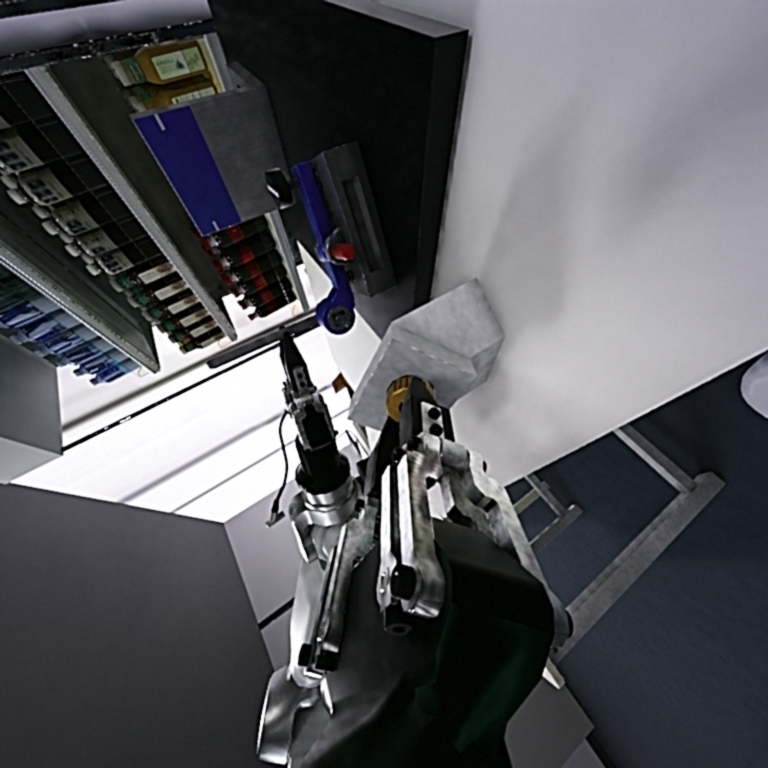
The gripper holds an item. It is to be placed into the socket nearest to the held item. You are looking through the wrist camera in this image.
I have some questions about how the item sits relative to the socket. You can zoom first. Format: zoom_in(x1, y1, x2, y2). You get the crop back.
zoom_in(320, 280, 460, 420)
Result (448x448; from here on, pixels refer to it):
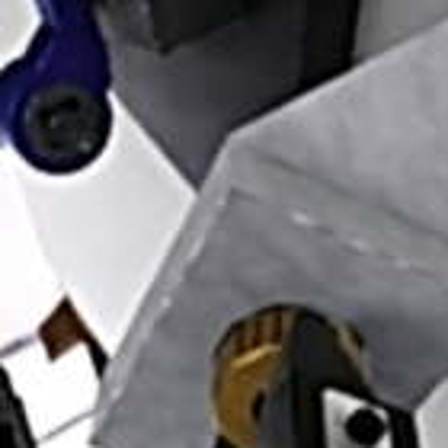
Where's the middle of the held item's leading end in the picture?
(290, 370)
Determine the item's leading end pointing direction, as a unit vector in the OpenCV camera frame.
[0.08, -0.58, 0.81]
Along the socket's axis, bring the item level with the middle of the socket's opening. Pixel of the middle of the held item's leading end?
(285, 315)
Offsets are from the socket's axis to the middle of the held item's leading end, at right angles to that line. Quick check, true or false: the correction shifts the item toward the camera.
False
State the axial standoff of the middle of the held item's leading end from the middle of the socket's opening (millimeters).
18.4 mm
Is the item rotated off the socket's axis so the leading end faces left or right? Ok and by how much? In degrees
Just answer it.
right, 3°
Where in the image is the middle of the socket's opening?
(290, 368)
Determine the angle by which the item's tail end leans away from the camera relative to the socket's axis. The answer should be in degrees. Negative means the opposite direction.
-1
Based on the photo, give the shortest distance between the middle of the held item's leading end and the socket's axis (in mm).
13.9 mm
